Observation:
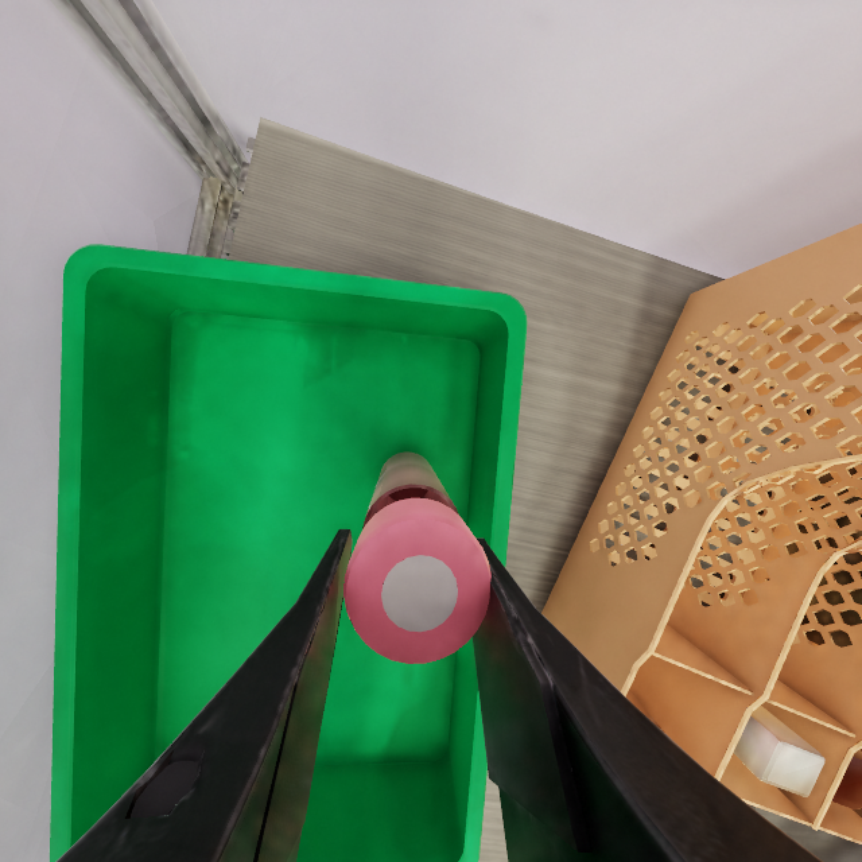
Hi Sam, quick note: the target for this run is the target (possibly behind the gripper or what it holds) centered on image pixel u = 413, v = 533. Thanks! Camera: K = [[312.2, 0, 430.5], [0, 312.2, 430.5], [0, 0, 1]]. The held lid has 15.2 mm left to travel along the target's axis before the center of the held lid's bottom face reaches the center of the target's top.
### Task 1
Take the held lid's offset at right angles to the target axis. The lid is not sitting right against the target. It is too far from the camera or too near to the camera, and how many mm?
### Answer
Too far from the camera, by 3.5 mm.
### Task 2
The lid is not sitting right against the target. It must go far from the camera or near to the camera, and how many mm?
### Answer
Near to the camera, by 3.5 mm.
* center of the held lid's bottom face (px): [415, 558]
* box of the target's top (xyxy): [362, 484, 462, 582]
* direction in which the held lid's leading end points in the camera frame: [-0.10, 0.01, 1.00]
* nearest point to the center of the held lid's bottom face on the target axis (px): [414, 549]
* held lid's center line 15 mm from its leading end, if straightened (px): [418, 580]
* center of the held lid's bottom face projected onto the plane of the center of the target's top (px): [414, 541]
